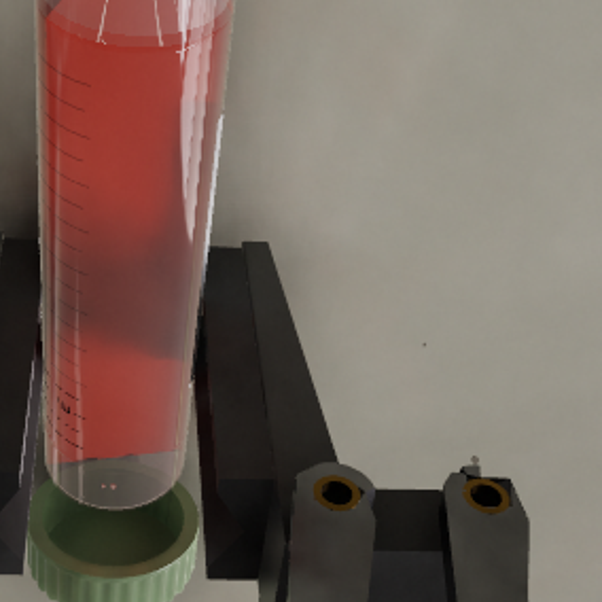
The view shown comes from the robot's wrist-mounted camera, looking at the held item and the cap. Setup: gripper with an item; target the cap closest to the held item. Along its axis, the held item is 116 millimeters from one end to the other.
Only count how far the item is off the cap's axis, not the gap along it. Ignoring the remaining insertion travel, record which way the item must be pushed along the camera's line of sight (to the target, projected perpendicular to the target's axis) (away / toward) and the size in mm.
Toward, 4.0 mm
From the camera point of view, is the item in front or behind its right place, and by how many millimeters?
Behind, 4.0 mm
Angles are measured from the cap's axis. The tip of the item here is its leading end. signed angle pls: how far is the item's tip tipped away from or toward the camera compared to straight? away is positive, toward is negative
+13°
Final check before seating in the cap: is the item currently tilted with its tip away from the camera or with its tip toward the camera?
It is tilted with its tip 13° away from the camera.
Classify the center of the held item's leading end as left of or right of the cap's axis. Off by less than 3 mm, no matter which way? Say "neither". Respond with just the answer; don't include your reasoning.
neither
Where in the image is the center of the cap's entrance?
[113, 515]
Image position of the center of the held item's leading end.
[115, 453]
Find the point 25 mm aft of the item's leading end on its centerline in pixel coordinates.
[119, 367]
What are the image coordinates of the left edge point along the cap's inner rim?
[41, 512]
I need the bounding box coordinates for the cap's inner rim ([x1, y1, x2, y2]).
[42, 469, 182, 566]
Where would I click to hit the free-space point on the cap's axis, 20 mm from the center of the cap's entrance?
[117, 435]
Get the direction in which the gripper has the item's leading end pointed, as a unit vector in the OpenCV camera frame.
[-0.07, 0.73, 0.67]
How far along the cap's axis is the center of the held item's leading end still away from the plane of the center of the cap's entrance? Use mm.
12.3 mm
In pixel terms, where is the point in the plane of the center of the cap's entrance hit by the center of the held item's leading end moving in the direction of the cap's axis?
[112, 501]
